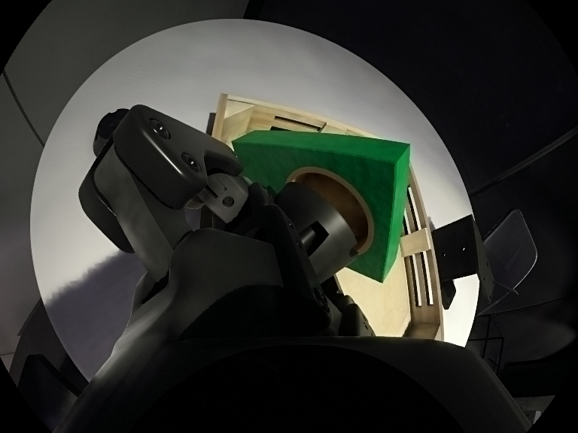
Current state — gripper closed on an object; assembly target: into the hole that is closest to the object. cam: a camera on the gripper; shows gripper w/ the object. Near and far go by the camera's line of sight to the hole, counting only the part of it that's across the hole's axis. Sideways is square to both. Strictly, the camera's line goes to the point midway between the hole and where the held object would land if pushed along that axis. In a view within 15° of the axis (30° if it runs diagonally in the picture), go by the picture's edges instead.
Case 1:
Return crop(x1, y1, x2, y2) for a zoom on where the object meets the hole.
crop(250, 90, 430, 270)
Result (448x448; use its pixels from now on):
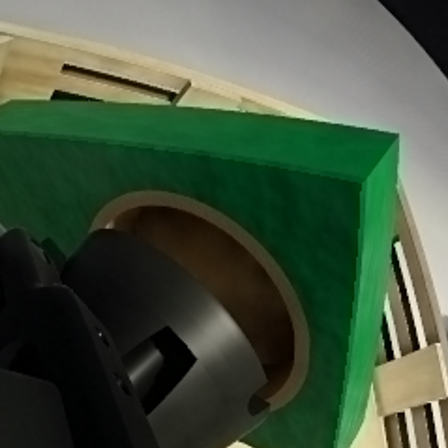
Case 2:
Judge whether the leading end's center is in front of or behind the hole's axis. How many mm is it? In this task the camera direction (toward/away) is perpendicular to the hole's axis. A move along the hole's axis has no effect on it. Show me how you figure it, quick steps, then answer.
Leading end at (169, 333), hole at (187, 313)
Gap along the axis ≈ 12.0 mm
Pushed straight in, it lands at (196, 306)
Its miss has a component of 11.5 px toward the viewer
Scale that way ≈ 2.38 px/mm
Offset = 11.5 / 2.38 = 4.8 mm
=> In front, 4.8 mm
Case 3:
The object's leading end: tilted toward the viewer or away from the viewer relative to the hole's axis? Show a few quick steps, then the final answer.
Leading end at (169, 333)
10 mm back along its center line: (141, 360)
If it were straight, that would be at (144, 358)
The difference has a component of 5.4 px away from the viewer
At about 2.2 px/mm, that's 5.4 / 2.2 = 2.5 mm
Its rear end leans asin(2.5 / 10) = 14° that way, so its leading end points toward the viewer
=> Toward
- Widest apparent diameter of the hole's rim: 239 px
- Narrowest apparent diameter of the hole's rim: 149 px
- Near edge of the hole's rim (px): (248, 250)
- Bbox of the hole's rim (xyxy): [96, 205, 294, 405]
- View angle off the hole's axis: 52 degrees
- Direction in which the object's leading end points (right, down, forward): [0.72, -0.63, 0.29]
